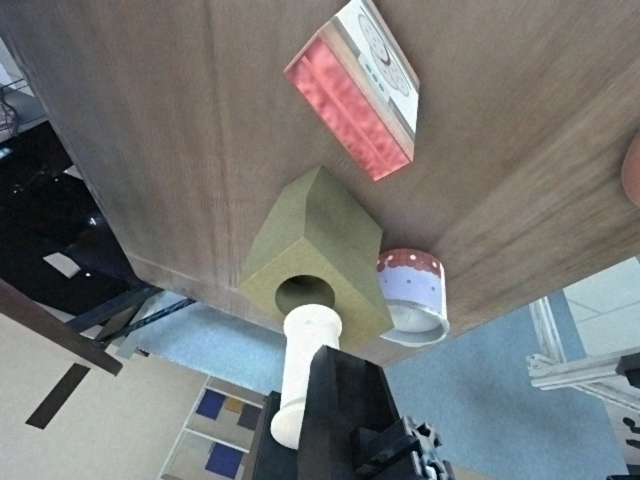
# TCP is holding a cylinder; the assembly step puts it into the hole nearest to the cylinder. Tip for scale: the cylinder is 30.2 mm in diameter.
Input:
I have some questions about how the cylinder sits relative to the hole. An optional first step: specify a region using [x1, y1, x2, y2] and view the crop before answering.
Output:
[240, 240, 380, 380]
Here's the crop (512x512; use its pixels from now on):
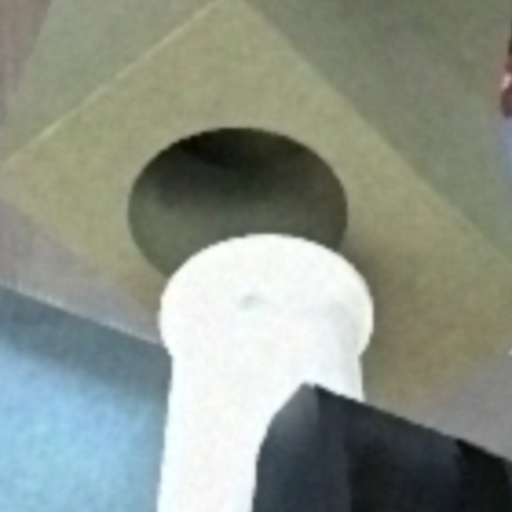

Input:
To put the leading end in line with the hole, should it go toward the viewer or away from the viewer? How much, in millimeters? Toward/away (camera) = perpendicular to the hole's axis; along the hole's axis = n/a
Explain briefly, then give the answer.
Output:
Leading end at [266, 312], hole at [238, 217]
Gap along the axis ≈ 4.3 mm
Pushed straight in, it lands at [266, 290]
Its miss has a component of 73.6 px away from the viewer
Scale that way ≈ 5.23 px/mm
Offset = 73.6 / 5.23 = 14.1 mm
Answer: toward, 14.1 mm
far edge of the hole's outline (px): [237, 297]
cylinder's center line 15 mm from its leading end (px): [266, 401]
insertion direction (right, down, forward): [-0.02, -0.48, 0.88]
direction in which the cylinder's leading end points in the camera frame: [-0.02, -0.49, 0.87]
